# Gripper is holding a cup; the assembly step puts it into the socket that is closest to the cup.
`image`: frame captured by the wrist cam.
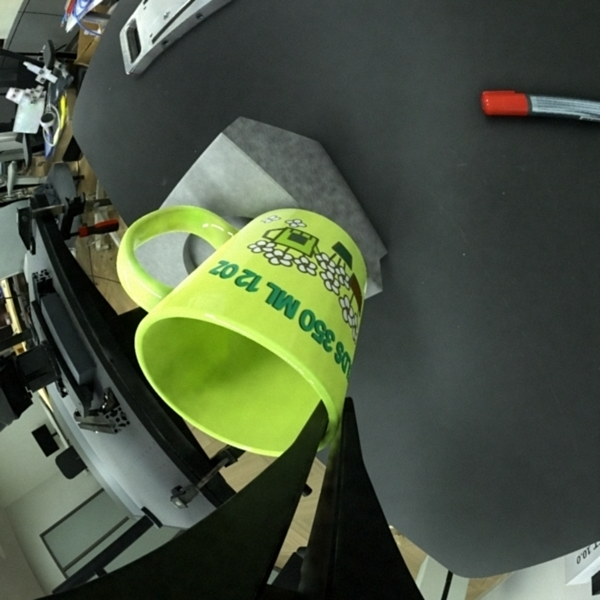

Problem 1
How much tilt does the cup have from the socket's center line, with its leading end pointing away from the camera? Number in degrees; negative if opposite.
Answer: 9.7

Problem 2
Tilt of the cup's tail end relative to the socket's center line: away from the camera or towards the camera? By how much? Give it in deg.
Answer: 9.7 deg towards

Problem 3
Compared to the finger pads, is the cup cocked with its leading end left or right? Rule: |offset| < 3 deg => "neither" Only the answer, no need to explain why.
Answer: neither

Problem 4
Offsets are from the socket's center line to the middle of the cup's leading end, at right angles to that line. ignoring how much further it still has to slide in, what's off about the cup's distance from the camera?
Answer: it's too close

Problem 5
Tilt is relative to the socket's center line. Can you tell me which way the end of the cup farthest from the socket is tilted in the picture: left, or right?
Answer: Left
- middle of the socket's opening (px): (243, 271)
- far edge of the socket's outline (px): (237, 310)
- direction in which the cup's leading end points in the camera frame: [0.28, -0.57, 0.78]
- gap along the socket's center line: 11.2 mm
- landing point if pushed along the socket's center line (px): (299, 261)
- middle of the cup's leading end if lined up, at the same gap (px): (239, 283)
